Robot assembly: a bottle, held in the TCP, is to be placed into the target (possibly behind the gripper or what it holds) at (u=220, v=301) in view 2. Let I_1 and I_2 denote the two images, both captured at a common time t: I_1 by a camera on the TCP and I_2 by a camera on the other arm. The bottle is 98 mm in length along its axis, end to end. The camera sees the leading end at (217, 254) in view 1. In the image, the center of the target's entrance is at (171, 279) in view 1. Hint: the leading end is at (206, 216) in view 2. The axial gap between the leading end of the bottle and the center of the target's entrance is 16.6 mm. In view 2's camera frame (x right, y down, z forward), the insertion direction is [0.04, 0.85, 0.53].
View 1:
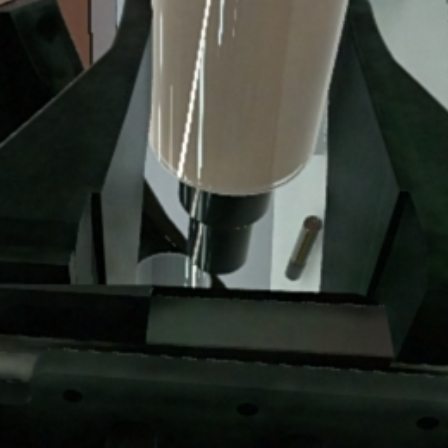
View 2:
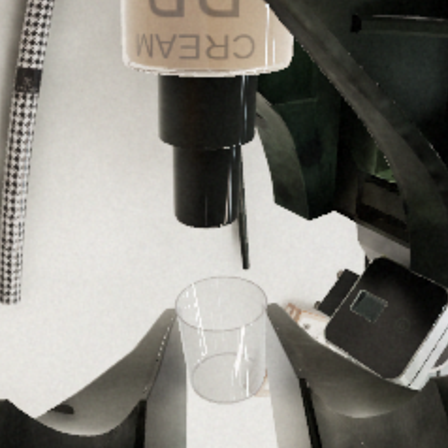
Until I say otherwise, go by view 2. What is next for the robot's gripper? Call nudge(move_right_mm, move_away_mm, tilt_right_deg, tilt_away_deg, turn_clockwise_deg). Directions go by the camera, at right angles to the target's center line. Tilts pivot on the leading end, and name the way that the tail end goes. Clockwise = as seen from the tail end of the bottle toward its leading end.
nudge(1.8, -13.0, -4, -2, 0)
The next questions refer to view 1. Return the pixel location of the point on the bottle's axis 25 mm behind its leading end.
(225, 183)
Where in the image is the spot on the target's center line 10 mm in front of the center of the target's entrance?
(173, 253)
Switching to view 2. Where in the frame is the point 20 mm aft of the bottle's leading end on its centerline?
(206, 138)
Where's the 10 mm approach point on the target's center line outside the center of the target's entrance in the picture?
(218, 266)
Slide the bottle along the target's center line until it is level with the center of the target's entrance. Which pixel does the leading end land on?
(211, 272)
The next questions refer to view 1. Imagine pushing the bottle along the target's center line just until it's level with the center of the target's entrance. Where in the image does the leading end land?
(211, 297)
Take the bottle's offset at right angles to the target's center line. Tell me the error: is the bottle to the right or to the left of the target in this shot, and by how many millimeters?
To the right, 11.9 millimeters
